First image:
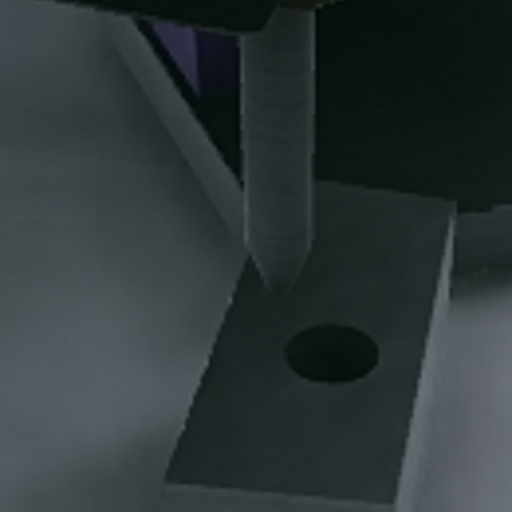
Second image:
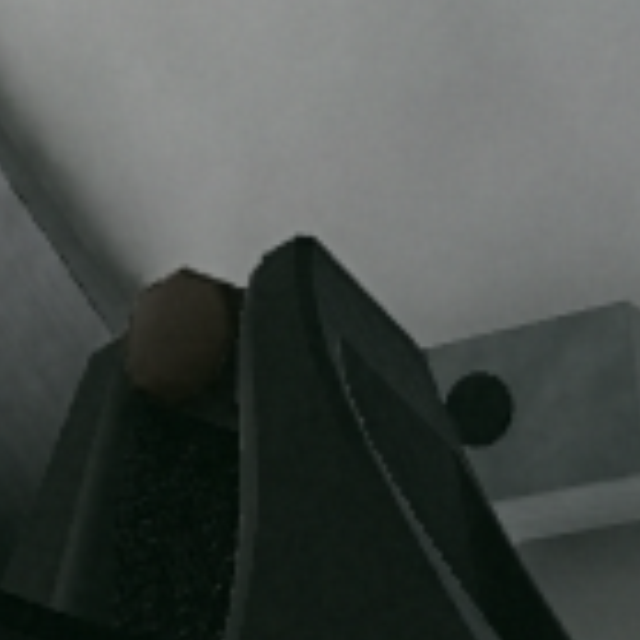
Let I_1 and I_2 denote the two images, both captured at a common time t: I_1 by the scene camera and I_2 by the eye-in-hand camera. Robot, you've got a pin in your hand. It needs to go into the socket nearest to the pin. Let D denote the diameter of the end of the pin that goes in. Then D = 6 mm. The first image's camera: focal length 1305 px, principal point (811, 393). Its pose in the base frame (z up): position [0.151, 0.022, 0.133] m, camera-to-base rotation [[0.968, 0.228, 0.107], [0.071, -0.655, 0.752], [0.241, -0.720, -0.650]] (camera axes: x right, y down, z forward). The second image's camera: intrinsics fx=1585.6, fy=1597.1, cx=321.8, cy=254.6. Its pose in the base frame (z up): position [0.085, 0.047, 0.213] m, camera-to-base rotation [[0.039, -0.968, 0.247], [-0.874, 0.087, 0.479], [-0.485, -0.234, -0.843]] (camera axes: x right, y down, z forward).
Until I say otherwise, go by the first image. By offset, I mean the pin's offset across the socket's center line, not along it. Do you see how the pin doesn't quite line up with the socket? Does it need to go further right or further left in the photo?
It needs to go further right.
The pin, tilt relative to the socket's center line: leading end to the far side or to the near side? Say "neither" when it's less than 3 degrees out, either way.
neither
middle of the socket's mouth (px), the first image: (332, 353)
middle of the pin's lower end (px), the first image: (279, 289)
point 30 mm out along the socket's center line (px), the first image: (333, 109)
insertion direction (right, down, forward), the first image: [-0.24, 0.72, 0.65]
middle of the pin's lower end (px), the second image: (457, 442)
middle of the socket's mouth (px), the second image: (478, 409)
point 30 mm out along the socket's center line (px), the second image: (366, 366)
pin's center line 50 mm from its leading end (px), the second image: (234, 358)
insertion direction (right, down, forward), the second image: [0.48, 0.23, 0.84]
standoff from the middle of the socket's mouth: 7.8 mm
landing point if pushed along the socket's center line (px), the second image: (483, 450)
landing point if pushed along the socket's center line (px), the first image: (281, 346)
